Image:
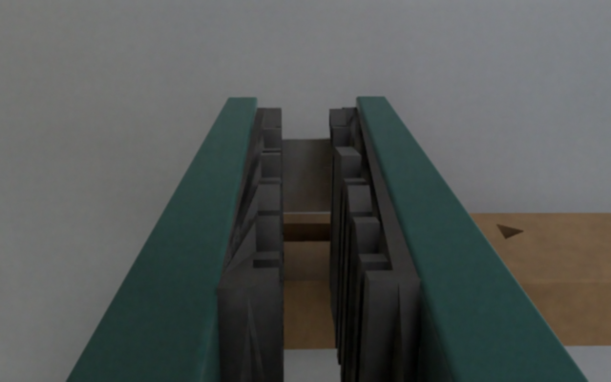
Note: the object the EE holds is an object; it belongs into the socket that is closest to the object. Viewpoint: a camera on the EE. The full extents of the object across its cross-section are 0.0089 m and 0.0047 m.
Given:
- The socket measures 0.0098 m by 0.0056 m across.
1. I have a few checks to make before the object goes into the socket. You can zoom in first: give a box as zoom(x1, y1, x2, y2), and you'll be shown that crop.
zoom(190, 70, 430, 310)
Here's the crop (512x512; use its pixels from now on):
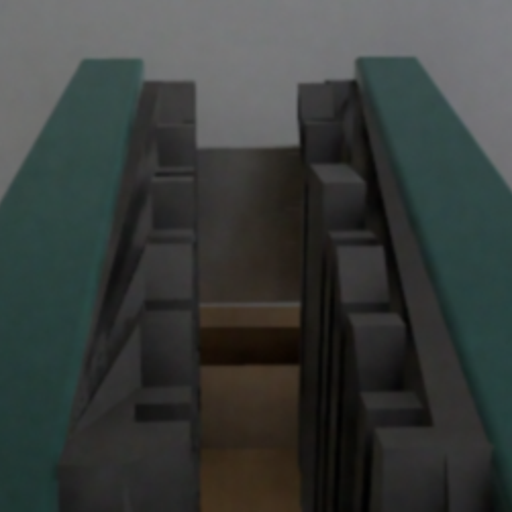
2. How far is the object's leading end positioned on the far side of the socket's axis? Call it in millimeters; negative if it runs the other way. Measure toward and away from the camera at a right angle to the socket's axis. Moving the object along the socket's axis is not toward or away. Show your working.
Leading end at (242, 283), socket at (243, 345)
Gap along the axis ≈ 7.1 mm
Pushed straight in, it lands at (241, 361)
Its miss has a component of 15.9 px towards the camera
Scale that way ≈ 6.95 px/mm
Offset = 15.9 / 6.95 = 2.3 mm
Answer: -2.3
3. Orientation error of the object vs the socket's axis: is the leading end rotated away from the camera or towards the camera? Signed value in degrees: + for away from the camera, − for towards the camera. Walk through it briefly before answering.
If it were straight, the object would be seen about 60° from end-on
It's seen about 51° from end-on
Its rear end leans 60 - 51 = 9° towards the camera, so its leading end points away from the camera
Answer: 9
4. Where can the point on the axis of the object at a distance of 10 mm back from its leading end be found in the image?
(242, 172)
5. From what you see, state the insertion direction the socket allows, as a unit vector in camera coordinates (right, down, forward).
[-0.01, 0.88, 0.48]
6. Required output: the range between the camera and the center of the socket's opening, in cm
9.5 cm
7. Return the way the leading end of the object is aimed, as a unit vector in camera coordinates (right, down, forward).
[0.00, 0.79, 0.61]
